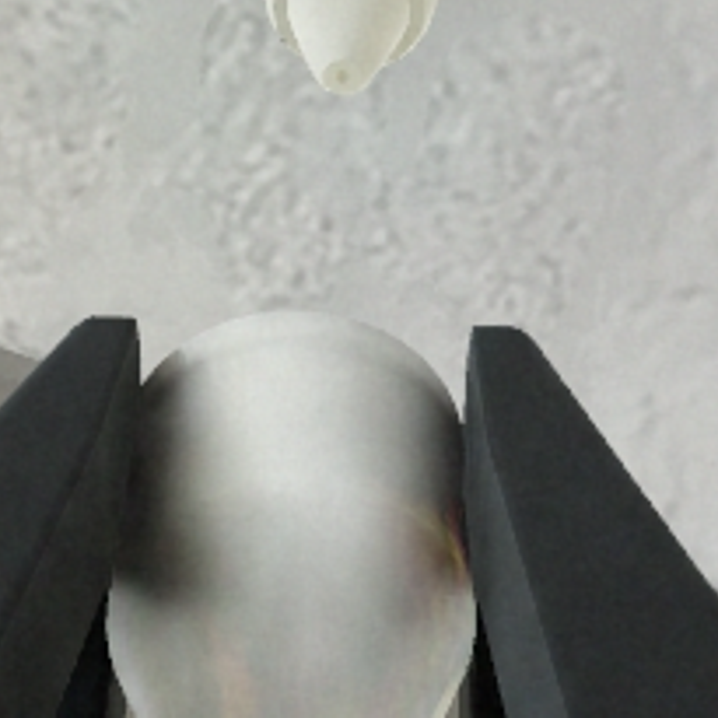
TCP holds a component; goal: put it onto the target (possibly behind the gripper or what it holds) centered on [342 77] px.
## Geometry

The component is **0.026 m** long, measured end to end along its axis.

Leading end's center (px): x=293, y=451
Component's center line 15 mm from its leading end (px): x=292, y=638
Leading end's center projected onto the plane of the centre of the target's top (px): x=343, y=104
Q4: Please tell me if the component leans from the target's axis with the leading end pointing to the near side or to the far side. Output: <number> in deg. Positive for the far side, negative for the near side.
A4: 7
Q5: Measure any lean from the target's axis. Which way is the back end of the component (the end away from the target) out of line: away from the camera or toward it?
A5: Toward it
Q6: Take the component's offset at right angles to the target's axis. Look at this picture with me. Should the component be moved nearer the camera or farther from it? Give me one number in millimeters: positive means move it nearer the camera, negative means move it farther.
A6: +2.3 mm
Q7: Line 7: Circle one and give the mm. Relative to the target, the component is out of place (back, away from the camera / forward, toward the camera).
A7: Back, away from the camera, 2.3 mm
